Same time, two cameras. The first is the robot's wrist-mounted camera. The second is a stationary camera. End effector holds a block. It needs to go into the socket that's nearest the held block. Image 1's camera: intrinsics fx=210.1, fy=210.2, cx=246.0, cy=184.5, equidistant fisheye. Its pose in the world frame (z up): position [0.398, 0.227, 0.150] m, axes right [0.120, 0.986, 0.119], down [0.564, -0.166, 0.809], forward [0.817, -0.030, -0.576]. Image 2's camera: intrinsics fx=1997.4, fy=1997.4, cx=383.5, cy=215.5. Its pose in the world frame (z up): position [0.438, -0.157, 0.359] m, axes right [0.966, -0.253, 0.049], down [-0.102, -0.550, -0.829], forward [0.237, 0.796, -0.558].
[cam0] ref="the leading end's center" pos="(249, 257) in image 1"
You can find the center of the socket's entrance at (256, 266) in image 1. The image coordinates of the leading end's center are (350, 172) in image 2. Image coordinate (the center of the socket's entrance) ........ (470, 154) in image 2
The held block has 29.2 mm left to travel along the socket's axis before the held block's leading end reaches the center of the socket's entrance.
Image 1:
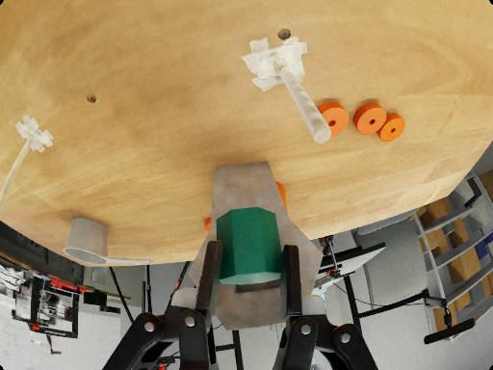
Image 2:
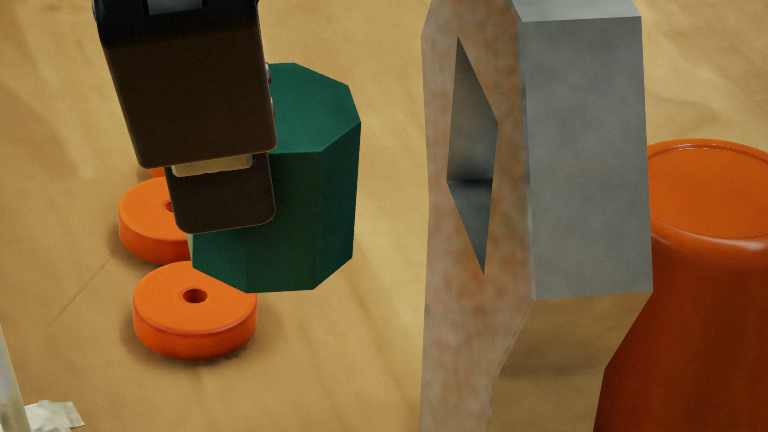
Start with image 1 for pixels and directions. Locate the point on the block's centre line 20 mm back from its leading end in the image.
(248, 248)
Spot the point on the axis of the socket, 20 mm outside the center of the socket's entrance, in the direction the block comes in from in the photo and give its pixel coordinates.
(255, 260)
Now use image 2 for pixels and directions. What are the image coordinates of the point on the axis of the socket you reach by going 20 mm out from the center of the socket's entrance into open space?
(387, 159)
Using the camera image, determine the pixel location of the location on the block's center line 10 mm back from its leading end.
(308, 175)
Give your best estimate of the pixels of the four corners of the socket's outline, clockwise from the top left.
(457, 35), (498, 123), (483, 275), (446, 181)
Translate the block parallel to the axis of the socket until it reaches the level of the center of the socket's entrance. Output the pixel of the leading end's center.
(474, 164)
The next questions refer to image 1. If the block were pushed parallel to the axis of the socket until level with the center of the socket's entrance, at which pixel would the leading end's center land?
(251, 266)
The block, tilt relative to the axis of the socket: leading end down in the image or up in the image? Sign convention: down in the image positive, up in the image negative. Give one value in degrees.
0
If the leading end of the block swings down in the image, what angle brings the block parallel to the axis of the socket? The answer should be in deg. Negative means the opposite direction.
0
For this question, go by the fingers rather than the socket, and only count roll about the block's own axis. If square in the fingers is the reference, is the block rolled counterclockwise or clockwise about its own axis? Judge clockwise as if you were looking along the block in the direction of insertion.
Counterclockwise
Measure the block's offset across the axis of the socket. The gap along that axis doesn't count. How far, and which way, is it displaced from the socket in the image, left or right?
3.9 mm left
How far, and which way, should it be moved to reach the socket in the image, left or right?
3.9 mm right
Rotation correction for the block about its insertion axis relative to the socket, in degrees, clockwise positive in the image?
-2
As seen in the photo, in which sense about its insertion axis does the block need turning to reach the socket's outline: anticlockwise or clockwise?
anticlockwise
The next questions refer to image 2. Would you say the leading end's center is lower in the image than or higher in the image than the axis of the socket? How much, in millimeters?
2.6 mm lower
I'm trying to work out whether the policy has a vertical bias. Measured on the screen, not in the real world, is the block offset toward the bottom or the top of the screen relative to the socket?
Bottom
